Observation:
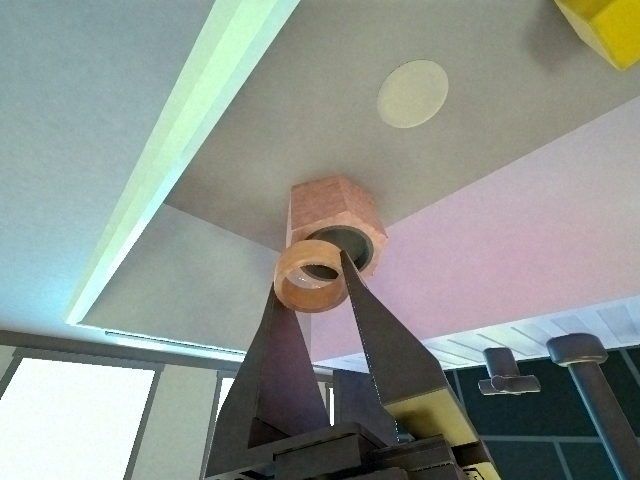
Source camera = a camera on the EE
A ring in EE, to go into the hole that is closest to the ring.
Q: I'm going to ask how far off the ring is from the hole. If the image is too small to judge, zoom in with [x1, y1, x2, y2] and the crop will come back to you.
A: [220, 180, 410, 370]
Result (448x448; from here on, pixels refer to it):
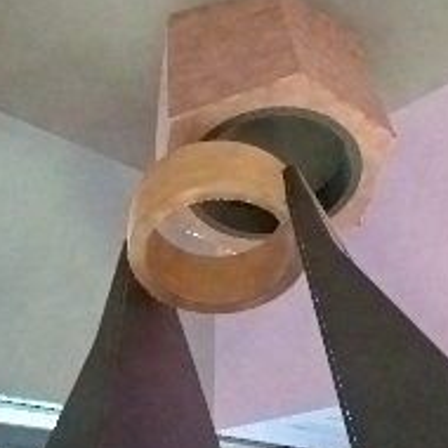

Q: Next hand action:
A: Swing the ring's tail end 2.1 deg right and 4.3 deg away from the camera, pivoting on its leading end. Move the ring 14.7 mm right and 5.7 mm away from the camera. Then push it straight in.
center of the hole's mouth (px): (272, 179)
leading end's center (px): (217, 207)
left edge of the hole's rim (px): (193, 190)
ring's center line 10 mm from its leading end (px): (218, 237)
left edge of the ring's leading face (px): (134, 218)
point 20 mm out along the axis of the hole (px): (283, 236)
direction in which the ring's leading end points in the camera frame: [-0.05, -0.59, 0.81]
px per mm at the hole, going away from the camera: 2.8
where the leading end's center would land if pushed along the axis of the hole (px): (214, 171)
